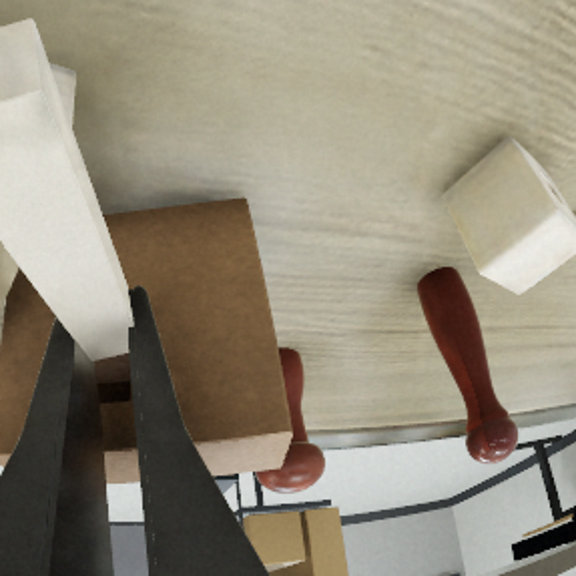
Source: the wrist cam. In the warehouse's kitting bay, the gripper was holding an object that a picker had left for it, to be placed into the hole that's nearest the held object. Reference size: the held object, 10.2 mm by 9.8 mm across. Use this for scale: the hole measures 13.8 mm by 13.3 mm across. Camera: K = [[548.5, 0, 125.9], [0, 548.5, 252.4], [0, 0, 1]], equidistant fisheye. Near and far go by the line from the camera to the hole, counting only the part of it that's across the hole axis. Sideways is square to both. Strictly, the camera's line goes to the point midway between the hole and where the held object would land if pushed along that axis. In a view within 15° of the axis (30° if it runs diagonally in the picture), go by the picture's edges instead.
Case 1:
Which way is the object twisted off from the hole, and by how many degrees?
Counterclockwise, 8.3°

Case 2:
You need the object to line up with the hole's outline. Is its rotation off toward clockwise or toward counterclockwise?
It's off toward counterclockwise.

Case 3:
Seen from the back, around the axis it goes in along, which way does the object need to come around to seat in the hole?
Clockwise

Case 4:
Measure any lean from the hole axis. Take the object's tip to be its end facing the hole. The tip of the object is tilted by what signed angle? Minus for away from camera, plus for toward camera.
-11.7°

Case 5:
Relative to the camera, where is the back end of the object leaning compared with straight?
Toward the camera

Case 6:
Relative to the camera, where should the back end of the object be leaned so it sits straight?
Away from the camera

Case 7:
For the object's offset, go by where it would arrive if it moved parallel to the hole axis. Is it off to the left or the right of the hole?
right

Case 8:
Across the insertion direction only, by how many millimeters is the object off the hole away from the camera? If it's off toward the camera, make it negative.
-3 mm

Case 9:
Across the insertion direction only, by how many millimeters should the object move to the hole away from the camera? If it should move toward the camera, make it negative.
+3 mm

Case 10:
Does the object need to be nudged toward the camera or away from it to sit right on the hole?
Away from it

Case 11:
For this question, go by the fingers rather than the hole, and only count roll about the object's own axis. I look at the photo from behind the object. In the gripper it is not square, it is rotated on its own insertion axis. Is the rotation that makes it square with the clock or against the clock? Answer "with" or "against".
with

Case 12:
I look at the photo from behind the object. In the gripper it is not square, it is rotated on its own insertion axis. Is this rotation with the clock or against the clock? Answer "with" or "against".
against
